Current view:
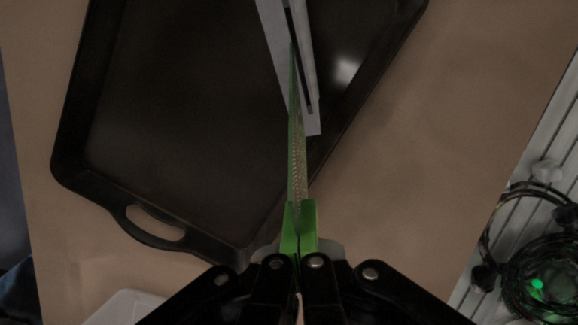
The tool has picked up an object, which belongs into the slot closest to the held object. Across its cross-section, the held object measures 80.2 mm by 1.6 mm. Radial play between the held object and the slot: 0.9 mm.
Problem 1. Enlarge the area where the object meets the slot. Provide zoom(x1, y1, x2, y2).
zoom(110, 0, 420, 310)
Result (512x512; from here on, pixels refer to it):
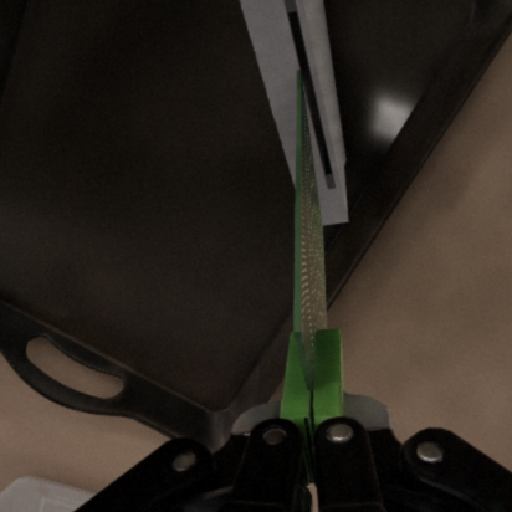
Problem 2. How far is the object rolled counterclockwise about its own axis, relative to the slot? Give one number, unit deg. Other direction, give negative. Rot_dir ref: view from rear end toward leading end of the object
-5
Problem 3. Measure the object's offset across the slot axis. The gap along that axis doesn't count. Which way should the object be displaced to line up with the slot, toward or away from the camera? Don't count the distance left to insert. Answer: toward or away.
toward
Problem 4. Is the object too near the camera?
No
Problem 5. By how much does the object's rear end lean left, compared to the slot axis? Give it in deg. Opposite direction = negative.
0
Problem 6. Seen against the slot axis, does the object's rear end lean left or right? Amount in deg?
0°
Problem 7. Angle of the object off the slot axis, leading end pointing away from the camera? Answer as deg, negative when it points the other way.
4
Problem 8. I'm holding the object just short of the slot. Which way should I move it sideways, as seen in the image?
Right.
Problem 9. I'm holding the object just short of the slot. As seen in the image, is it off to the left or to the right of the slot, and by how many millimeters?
To the left, 1.0 mm
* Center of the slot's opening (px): (312, 103)
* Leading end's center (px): (311, 159)
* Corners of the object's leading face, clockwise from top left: (296, 69), (301, 69), (323, 228), (319, 229)
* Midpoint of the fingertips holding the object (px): (316, 359)
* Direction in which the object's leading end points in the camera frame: [0.01, -0.72, 0.69]
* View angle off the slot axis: 33°
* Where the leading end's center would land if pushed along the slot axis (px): (310, 122)
